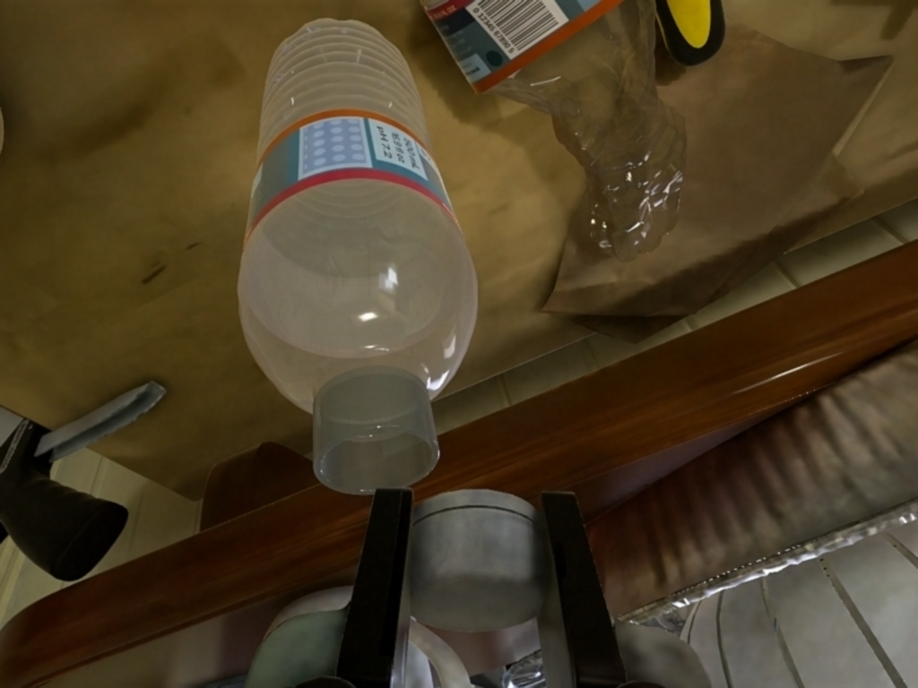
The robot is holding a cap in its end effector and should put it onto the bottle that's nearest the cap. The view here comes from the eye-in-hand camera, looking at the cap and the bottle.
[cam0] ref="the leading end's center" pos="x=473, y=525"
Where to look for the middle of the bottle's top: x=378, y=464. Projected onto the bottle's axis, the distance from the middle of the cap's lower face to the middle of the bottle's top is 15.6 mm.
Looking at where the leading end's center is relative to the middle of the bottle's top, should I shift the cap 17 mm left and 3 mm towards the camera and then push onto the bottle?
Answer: Not yet. Tilt the cap's rear end 10.1° right and 5.1° away from the camera, pivoting on its leading end. Then make that move, and slide it straight on.

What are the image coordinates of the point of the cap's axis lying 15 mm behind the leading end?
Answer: x=475, y=604

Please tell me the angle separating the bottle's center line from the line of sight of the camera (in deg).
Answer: 58.2°

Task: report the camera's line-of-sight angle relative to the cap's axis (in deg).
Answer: 60.4°

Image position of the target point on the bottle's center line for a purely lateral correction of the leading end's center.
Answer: x=385, y=535

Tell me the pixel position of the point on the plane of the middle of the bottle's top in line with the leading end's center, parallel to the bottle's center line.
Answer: x=458, y=457

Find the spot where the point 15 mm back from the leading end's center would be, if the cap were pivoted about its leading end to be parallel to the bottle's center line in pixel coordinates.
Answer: x=490, y=605
